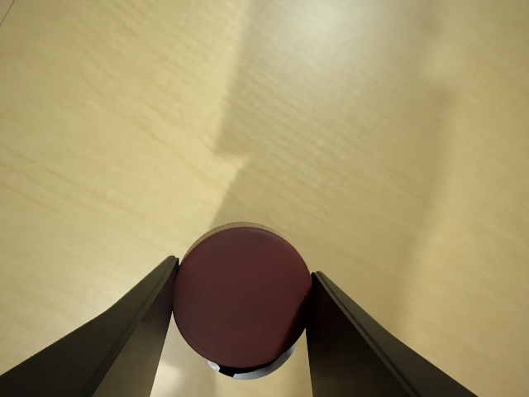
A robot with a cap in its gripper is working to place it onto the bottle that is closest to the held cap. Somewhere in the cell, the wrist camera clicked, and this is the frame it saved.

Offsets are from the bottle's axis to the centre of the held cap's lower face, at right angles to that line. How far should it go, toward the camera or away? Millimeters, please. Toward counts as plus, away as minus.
-18 mm

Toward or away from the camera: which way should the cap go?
Away from the camera

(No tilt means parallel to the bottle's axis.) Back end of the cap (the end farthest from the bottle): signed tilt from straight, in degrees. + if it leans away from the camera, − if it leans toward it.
-3°

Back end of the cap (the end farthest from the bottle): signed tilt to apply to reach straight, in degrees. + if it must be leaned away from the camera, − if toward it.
3°

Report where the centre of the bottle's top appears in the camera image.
(248, 329)

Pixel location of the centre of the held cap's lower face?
(242, 287)

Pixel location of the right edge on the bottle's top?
(300, 319)

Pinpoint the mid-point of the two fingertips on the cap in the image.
(241, 271)

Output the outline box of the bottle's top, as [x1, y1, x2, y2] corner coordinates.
[194, 277, 300, 380]

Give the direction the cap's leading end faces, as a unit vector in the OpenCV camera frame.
[-0.11, -0.03, 0.99]

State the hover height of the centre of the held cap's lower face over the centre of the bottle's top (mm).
8 mm

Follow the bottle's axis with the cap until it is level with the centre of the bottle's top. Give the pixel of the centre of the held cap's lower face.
(240, 278)
